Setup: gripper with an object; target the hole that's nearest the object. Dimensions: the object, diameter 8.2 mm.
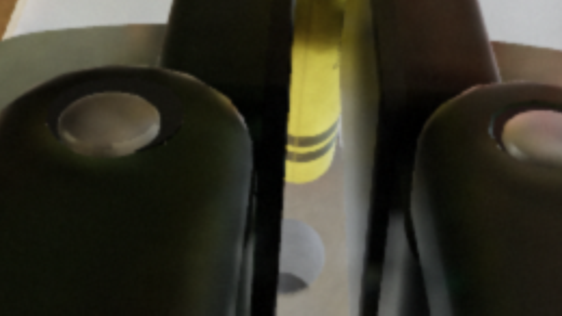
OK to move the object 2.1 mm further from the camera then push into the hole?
No. That move goes the wrong way. Swing the object's back end 4° further from the camera, pivoting on its leading end. Move the object 2.1 mm nearer to the camera. Then push it straight in.
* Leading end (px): (297, 150)
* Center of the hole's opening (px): (285, 255)
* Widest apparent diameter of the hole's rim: 81 px
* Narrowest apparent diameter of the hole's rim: 75 px
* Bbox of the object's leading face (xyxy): [261, 118, 333, 184]
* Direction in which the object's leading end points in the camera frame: [-0.14, 0.52, 0.84]
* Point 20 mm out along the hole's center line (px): (293, 186)
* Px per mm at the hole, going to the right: 7.7
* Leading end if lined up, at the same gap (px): (295, 166)
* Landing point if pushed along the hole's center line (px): (287, 240)
